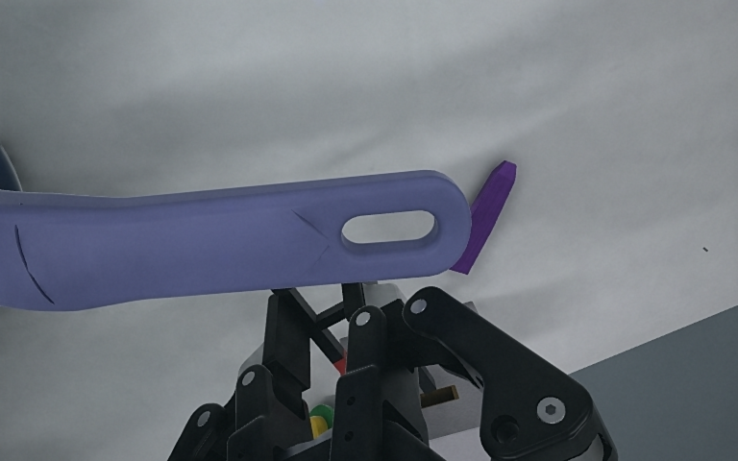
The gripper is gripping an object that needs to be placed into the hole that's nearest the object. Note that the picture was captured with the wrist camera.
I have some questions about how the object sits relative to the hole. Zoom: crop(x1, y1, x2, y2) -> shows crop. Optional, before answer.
crop(310, 230, 520, 440)
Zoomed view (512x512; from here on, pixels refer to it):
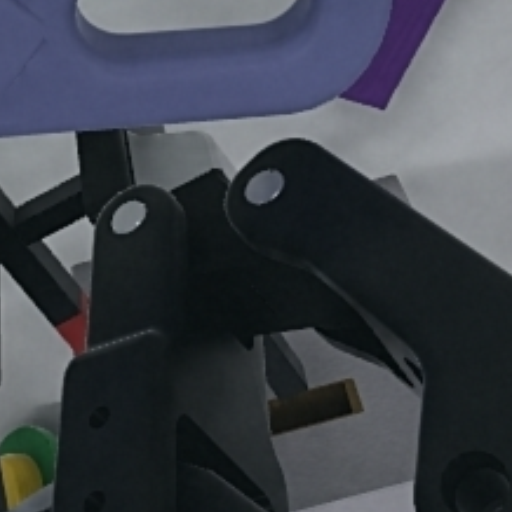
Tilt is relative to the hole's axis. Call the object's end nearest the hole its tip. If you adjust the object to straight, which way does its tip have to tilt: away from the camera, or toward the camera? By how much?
Away from the camera, 4 degrees
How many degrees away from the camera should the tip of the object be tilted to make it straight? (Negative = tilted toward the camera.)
4°
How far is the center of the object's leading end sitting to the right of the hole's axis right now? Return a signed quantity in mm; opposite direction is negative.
-5.9
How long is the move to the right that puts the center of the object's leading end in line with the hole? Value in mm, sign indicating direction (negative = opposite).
5.9
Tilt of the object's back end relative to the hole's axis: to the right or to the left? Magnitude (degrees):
14 degrees left
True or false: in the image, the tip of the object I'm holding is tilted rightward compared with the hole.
True
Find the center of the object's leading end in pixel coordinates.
(233, 411)
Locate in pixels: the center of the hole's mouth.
(267, 418)
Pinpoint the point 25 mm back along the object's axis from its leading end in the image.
(168, 327)
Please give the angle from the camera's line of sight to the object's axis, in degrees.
48
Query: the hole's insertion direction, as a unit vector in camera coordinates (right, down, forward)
[0.28, 0.84, 0.46]
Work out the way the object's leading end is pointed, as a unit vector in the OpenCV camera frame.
[0.51, 0.77, 0.38]
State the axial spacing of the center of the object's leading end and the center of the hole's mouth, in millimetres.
5.6
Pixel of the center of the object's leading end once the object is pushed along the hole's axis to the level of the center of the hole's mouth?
(240, 430)
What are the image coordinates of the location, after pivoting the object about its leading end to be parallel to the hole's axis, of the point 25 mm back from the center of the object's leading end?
(199, 320)
